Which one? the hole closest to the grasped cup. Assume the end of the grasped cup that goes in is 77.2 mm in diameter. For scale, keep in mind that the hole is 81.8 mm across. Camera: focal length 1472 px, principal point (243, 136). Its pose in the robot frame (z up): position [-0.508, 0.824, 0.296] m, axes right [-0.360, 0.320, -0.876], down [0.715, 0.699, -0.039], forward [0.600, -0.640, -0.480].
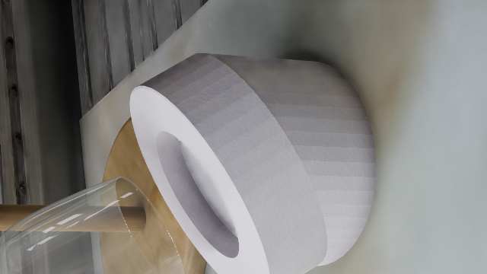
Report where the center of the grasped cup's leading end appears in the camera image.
(149, 233)
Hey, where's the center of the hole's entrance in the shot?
(196, 195)
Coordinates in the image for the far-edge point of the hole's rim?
(180, 205)
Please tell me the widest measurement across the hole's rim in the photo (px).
146 px
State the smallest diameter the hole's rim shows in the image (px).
40 px
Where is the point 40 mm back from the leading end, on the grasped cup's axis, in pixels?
(88, 268)
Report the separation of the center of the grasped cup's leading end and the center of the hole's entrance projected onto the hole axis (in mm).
31.5 mm
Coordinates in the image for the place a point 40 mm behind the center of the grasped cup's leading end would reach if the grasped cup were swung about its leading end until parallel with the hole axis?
(89, 270)
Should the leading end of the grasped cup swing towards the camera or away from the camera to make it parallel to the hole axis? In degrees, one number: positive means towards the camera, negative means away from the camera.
2
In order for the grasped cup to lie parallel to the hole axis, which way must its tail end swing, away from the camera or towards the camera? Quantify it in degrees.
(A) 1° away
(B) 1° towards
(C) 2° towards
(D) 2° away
D
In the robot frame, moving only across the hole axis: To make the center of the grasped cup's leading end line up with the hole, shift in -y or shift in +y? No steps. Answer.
+y
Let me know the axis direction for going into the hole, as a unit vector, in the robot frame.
[-0.45, -0.28, -0.85]
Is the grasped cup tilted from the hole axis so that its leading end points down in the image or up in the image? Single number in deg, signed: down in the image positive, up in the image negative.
1
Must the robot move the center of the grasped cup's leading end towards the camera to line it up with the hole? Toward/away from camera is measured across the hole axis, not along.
Yes
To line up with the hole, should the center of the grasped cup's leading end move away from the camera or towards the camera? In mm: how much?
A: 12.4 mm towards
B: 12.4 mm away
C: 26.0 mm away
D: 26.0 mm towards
A
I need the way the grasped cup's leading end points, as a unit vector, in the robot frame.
[-0.41, -0.28, -0.87]
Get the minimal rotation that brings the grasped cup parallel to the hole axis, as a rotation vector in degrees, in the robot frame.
[0, 2, -1]
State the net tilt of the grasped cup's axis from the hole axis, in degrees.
3°
